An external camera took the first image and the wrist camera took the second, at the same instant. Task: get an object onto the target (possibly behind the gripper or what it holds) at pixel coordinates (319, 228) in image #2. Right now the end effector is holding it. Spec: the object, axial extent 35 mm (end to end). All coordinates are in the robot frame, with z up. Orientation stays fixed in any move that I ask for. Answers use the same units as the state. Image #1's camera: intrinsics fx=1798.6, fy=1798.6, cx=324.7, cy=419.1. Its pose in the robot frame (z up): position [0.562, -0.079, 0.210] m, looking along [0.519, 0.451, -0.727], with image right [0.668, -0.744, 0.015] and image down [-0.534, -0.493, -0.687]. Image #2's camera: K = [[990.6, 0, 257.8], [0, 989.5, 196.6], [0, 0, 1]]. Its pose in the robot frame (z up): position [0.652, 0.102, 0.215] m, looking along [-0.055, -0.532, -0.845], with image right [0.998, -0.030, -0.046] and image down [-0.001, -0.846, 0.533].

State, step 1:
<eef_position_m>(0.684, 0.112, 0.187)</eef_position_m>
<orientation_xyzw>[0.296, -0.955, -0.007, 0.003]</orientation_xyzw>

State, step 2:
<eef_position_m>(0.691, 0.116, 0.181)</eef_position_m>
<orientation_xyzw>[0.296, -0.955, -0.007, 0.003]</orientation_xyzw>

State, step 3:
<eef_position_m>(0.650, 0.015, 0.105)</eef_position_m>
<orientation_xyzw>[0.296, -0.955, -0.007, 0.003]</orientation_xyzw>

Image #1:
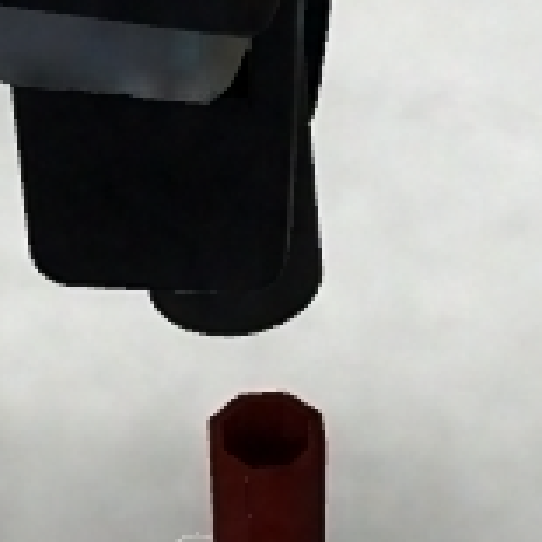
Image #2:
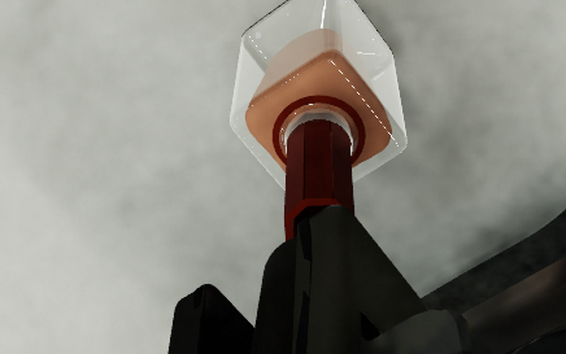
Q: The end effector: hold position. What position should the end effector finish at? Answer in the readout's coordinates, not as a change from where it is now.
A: (0.650, 0.015, 0.105)

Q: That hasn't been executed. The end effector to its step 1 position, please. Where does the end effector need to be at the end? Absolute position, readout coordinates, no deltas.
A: (0.684, 0.112, 0.187)

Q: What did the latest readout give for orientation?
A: [0.296, -0.955, -0.007, 0.003]

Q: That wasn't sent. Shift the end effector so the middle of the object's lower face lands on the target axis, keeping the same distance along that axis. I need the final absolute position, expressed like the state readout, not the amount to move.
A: (0.650, 0.011, 0.105)
